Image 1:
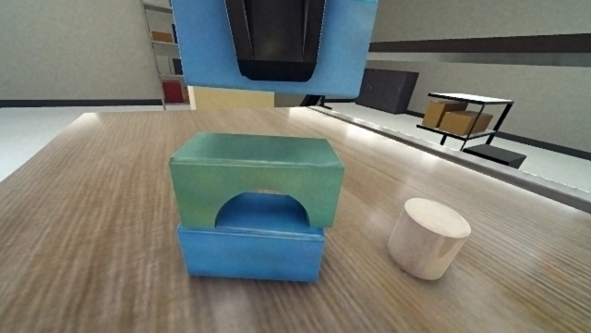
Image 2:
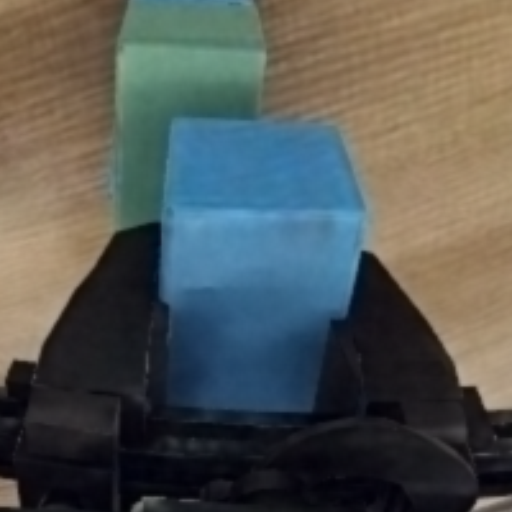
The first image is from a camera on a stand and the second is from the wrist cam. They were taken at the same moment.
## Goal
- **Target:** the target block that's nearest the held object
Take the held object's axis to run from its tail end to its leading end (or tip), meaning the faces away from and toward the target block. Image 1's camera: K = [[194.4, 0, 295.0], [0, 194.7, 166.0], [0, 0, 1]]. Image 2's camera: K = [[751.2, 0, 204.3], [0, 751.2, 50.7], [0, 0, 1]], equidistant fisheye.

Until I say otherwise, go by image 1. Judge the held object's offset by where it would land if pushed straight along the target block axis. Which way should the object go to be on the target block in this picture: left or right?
left
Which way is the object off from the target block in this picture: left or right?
right
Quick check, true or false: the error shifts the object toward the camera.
False
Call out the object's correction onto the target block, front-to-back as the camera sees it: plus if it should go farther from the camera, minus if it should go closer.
-12.3 mm
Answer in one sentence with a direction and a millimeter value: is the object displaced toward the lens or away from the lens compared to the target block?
It is displaced 12.3 mm away from the lens.
